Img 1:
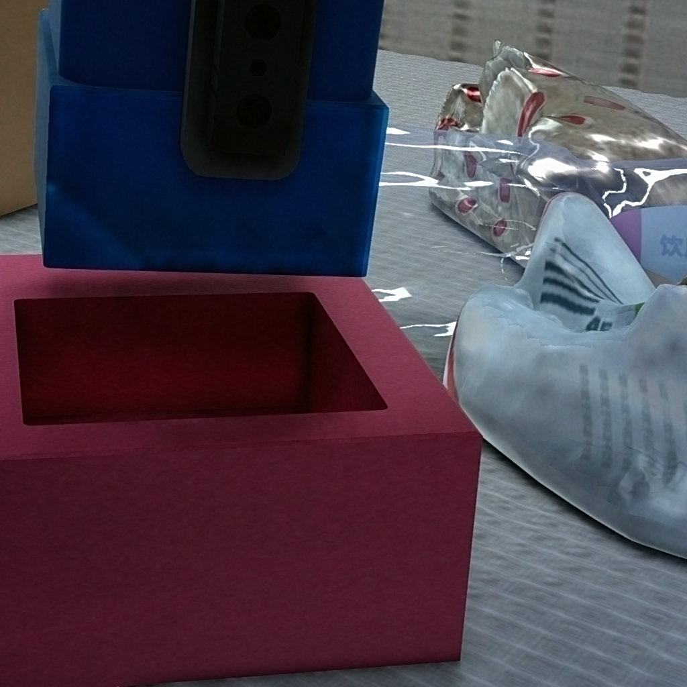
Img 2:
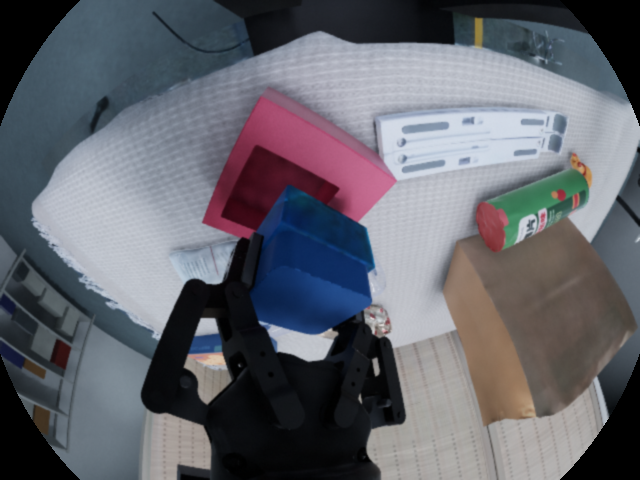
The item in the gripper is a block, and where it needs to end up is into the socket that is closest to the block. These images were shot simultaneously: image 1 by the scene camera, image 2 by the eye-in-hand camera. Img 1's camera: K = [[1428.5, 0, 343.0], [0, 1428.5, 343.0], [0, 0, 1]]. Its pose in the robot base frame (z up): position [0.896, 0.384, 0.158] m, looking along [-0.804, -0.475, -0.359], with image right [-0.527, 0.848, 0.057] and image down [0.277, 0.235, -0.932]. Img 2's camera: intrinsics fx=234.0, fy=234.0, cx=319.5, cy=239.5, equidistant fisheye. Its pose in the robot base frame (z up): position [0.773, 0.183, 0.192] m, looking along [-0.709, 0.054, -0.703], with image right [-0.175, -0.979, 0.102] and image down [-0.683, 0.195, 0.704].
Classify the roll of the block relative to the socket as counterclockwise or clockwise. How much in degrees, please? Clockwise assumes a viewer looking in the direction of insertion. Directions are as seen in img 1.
0°
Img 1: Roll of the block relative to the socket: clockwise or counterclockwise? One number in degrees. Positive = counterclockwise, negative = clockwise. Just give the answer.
0
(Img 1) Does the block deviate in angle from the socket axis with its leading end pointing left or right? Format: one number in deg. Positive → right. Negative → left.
-3
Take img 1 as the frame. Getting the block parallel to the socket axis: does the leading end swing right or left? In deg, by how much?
right, 3°
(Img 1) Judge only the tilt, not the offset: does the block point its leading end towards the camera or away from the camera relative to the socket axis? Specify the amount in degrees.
away, 4°
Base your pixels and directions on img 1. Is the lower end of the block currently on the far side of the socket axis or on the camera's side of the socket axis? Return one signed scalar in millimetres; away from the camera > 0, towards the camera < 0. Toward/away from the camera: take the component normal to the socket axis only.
+26
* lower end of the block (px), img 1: (189, 215)
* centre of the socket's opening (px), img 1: (187, 350)
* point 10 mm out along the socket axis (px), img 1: (188, 304)
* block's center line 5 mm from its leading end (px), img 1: (191, 193)
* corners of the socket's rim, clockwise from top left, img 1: (13, 299), (313, 291), (390, 409), (23, 426)
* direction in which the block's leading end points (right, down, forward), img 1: [-0.12, 0.90, 0.41]
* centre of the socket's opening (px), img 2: (276, 202)
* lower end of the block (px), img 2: (304, 236)
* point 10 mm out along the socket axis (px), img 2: (276, 210)
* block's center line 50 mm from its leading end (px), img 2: (302, 296)
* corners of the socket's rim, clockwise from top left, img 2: (255, 144), (340, 188), (293, 245), (220, 216)
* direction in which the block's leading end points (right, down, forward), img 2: [-0.01, -0.71, 0.71]
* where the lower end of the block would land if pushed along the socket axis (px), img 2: (303, 218)
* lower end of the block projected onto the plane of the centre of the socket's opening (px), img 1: (188, 307)
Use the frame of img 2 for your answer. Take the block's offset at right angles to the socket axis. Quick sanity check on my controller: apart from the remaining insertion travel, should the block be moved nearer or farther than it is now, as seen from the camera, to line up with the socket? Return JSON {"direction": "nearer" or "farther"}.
{"direction": "nearer"}
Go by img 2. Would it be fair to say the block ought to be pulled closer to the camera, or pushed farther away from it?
pulled
